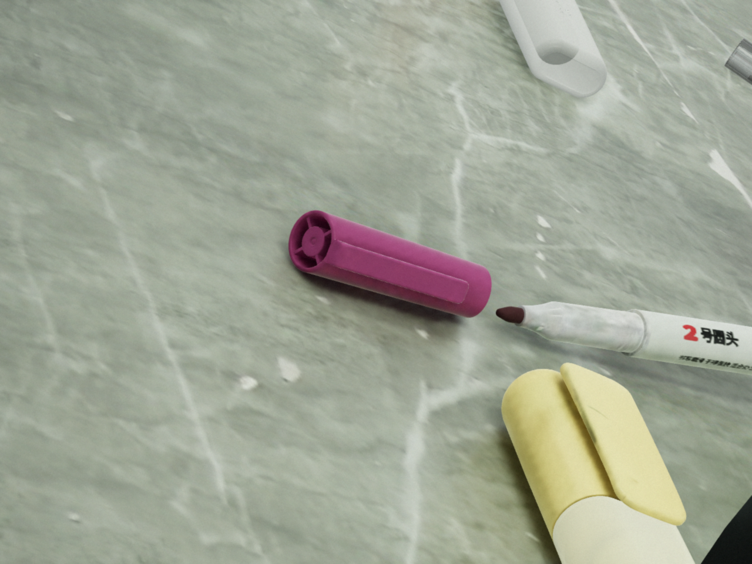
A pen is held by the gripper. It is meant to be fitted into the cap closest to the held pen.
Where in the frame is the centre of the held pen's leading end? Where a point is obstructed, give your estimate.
(496, 312)

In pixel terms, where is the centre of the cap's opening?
(473, 291)

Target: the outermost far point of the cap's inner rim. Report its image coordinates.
(459, 287)

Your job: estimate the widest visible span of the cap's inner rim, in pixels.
47 px

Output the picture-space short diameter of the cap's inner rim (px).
29 px

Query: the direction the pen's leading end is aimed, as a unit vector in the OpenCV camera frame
[-0.83, -0.13, -0.55]

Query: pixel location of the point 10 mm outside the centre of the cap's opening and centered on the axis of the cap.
(511, 303)

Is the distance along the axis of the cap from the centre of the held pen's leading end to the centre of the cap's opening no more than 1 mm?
No

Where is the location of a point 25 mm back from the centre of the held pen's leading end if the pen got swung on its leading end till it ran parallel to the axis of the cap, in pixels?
(587, 339)

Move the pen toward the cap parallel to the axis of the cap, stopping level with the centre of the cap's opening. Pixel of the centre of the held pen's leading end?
(473, 305)

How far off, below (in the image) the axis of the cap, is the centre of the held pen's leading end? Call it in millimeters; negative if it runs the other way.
3

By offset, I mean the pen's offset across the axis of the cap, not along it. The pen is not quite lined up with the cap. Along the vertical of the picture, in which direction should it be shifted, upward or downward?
Upward

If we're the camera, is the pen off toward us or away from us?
toward us

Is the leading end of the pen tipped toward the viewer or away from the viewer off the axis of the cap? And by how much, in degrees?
Away, 2.1°
